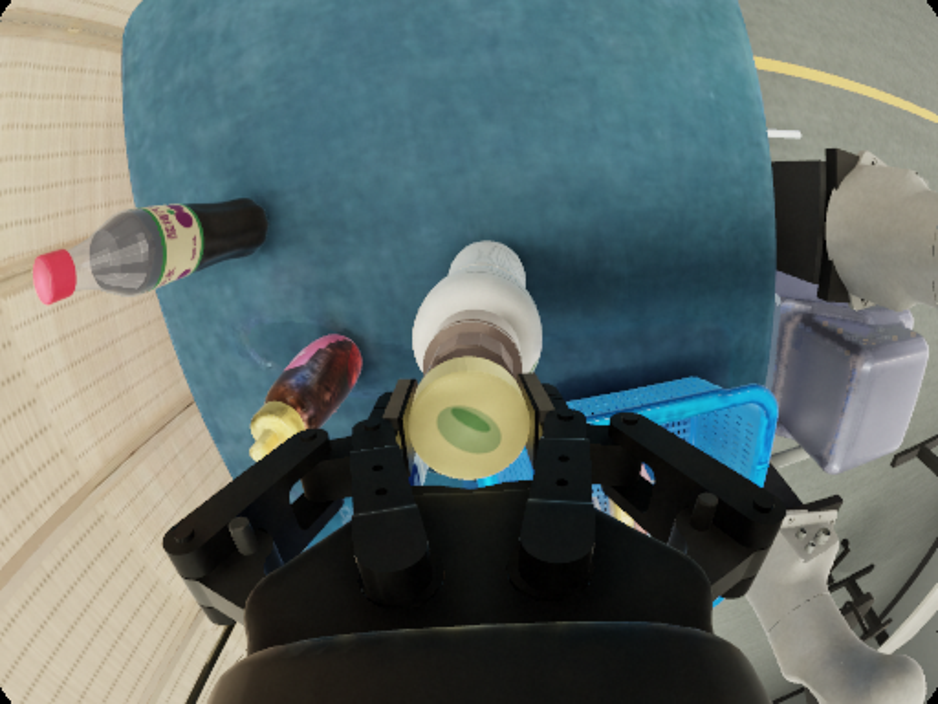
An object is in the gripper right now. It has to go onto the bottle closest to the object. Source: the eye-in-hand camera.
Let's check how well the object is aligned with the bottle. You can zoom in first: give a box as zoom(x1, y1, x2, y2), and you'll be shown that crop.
zoom(380, 310, 570, 500)
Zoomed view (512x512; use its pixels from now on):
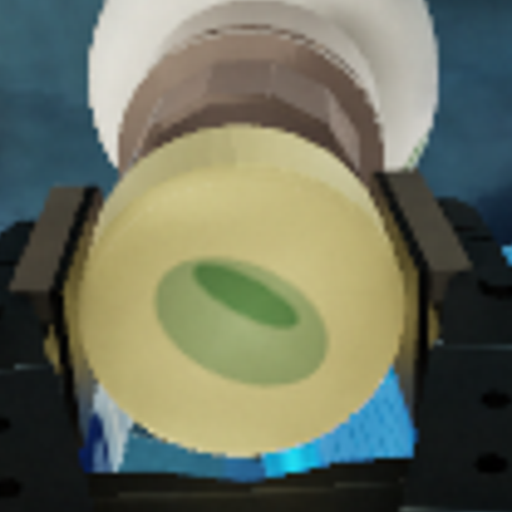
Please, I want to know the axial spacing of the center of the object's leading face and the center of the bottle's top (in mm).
9.7 mm
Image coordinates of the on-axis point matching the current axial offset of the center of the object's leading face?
(238, 236)
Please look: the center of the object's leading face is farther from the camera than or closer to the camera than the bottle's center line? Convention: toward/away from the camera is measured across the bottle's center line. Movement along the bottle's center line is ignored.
farther
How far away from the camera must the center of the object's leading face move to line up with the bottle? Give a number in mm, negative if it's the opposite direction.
-4.1
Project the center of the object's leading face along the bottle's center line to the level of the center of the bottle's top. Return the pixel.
(244, 230)
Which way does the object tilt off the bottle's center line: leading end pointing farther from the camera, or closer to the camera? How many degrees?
farther, 6.6 deg
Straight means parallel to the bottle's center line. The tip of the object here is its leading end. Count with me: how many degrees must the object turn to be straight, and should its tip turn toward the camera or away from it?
6.6 degrees, toward the camera.
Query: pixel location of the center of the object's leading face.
(239, 263)
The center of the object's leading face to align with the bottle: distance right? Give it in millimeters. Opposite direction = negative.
-0.7
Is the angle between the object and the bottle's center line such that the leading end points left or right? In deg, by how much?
left, 4.8 deg
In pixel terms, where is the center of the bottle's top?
(243, 204)
